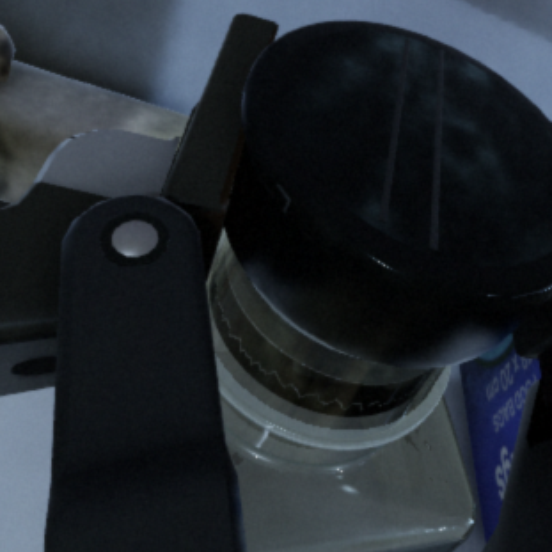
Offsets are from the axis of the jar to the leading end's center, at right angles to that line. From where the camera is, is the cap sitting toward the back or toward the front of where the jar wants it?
front
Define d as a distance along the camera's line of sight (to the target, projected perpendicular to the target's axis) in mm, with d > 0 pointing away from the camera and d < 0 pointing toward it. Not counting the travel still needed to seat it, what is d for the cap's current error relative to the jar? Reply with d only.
-3.7
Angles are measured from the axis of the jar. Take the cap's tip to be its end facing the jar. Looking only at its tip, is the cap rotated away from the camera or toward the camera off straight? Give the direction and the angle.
Away from the camera, 10°
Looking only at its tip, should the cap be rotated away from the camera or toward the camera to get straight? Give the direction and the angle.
Toward the camera, 10°
